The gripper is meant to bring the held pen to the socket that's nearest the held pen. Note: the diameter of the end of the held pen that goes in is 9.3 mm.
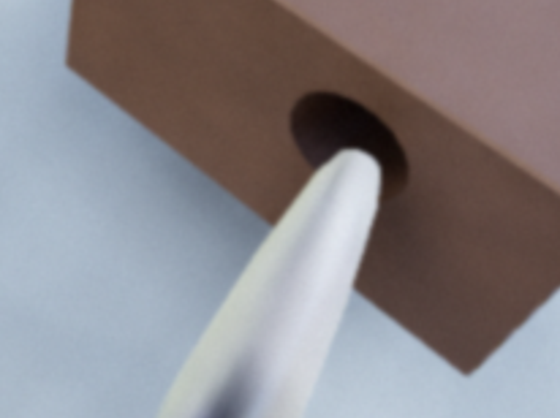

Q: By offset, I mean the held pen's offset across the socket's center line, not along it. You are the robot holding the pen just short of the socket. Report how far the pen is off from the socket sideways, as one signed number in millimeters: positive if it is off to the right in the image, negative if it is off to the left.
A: +2 mm
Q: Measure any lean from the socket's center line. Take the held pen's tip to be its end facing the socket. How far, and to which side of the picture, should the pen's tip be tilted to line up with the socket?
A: 9° to the right
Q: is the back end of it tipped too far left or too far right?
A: right
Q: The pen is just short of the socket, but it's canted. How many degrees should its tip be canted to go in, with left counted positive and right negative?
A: -9°
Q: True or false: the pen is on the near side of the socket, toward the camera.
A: True
